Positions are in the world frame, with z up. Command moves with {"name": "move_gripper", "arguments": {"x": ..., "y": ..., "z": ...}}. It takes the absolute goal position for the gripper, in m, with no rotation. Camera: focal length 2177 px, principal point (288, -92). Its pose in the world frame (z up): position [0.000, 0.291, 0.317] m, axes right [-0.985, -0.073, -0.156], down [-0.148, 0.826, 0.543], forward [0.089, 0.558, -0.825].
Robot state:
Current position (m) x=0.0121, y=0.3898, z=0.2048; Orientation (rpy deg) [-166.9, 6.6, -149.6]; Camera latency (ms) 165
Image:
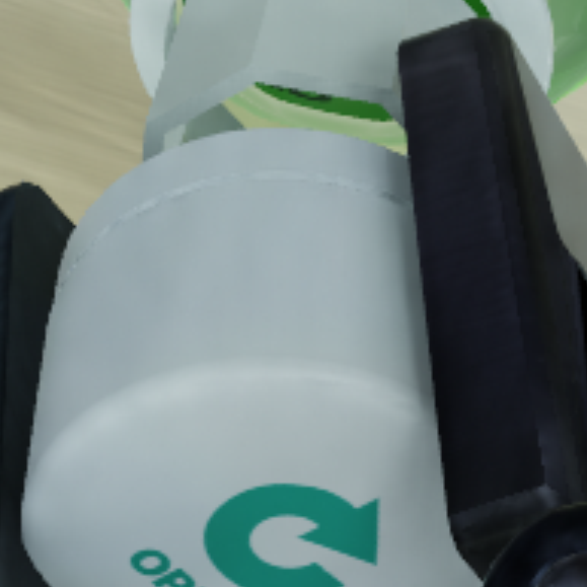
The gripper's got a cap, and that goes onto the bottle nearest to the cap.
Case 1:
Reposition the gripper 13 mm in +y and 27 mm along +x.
{"name": "move_gripper", "arguments": {"x": 0.0391, "y": 0.4028, "z": 0.2048}}
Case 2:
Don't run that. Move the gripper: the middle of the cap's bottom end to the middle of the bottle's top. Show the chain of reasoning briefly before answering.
Now at x=0.0121, y=0.3898, z=0.2048
Move by x=0.0000, y=-0.0003, z=-0.0090
x: 0.0121 + 0.0000 = 0.0121
y: 0.3898 - 0.0003 = 0.3895
z: 0.2048 - 0.0090 = 0.1958
Final answer: {"name": "move_gripper", "arguments": {"x": 0.0121, "y": 0.3895, "z": 0.1958}}
